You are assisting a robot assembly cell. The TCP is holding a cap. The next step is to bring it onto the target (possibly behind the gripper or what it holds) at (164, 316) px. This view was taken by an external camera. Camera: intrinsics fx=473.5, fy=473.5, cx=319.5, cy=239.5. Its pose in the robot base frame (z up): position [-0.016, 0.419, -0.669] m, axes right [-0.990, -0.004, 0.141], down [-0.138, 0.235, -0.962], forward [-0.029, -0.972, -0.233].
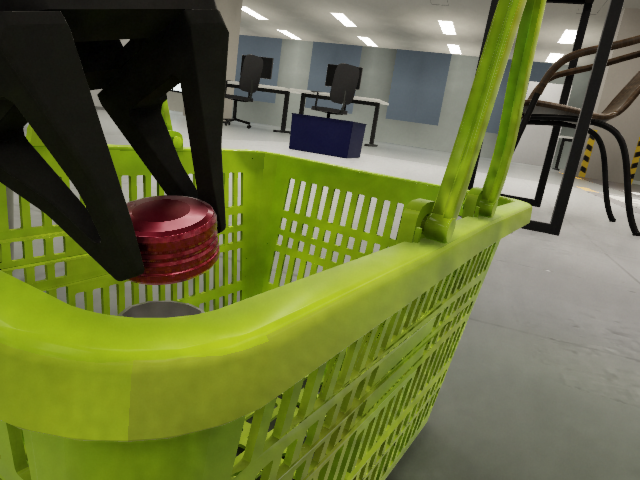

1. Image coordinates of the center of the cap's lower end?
(167, 258)

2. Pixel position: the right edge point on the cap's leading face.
(220, 254)

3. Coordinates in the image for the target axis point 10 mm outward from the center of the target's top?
(165, 292)

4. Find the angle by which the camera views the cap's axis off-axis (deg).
61 degrees

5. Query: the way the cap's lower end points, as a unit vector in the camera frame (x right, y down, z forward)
[-0.03, 0.89, 0.46]

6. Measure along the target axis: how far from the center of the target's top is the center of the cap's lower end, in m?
0.0233 m

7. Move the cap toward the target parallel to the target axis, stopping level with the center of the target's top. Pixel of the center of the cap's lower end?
(163, 316)

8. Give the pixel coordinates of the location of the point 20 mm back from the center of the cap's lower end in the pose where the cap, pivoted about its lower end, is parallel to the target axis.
(171, 207)

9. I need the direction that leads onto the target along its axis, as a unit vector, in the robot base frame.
[0.00, 0.00, -1.00]

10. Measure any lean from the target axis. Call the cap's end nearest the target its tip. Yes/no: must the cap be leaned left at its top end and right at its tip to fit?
no

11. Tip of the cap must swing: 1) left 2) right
1

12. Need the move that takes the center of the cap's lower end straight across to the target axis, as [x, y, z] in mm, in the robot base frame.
[-0.3, 0.3, 0.0]

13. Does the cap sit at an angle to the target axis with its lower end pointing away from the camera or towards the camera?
Away

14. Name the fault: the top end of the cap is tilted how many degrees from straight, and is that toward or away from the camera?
12 degrees toward the camera

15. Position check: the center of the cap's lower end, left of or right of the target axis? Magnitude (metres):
Left, 0.0002 m
